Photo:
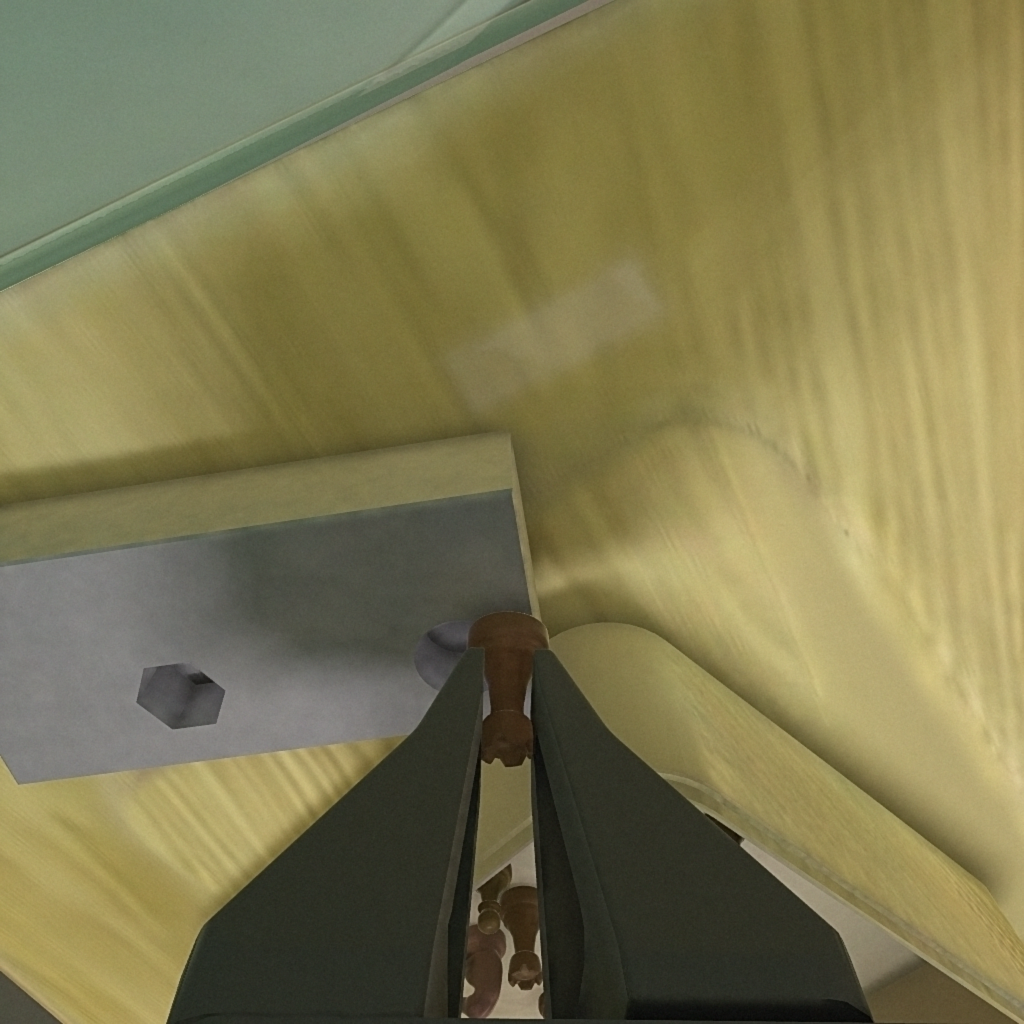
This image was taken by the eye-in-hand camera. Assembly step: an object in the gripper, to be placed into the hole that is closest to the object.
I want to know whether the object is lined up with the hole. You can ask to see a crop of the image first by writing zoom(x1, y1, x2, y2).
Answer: zoom(290, 470, 700, 880)
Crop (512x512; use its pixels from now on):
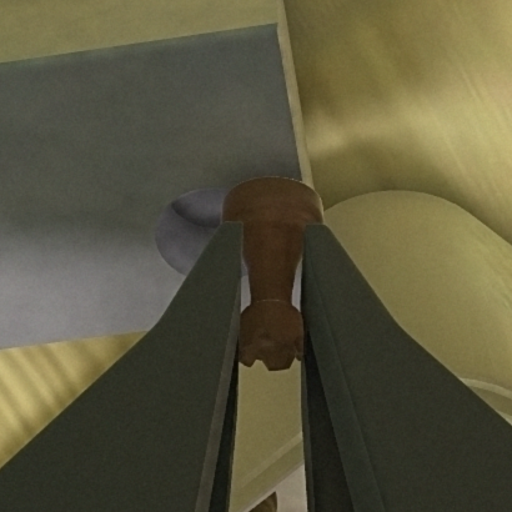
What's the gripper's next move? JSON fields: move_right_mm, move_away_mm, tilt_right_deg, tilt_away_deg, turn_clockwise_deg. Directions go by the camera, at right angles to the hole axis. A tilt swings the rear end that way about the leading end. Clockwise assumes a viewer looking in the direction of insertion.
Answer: {"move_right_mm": -9.1, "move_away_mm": 12.4, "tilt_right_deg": 0, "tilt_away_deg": -19, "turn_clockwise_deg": 0}
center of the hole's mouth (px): [214, 236]
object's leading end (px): [272, 205]
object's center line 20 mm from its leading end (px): [271, 324]
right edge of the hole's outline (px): [273, 237]
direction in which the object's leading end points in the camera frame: [0.00, -0.72, 0.69]
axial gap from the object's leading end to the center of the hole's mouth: 8 mm
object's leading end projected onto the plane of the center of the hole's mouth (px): [271, 175]
